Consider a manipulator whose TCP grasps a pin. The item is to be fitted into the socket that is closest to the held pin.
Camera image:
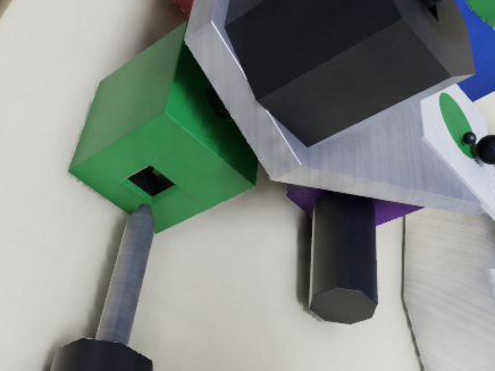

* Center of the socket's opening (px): (150, 183)
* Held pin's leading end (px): (145, 205)
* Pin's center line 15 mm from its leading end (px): (127, 279)
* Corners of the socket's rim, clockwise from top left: (125, 181), (149, 167), (175, 186), (151, 199)
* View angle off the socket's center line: 51°
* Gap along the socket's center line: 2.7 mm
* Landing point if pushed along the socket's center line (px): (148, 194)
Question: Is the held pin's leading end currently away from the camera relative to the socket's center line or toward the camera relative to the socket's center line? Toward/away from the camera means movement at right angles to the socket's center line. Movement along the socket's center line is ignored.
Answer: Away
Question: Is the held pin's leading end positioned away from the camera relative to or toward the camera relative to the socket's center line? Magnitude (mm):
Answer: 3.0 mm away
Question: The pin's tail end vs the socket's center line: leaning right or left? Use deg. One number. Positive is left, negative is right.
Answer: 0
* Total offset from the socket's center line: 3.0 mm
